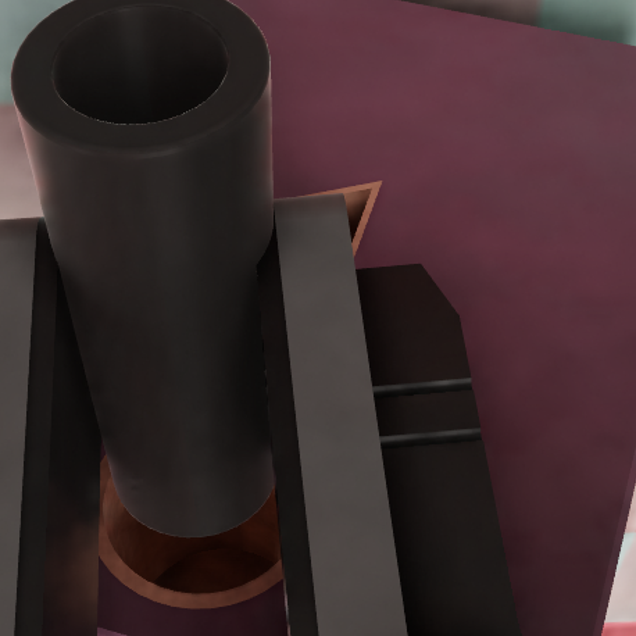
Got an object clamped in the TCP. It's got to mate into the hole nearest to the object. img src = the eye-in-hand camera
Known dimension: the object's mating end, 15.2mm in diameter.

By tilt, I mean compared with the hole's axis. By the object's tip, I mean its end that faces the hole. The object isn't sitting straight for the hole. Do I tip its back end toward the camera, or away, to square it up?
Toward
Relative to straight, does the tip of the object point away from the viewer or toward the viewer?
toward
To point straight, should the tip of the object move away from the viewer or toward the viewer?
away
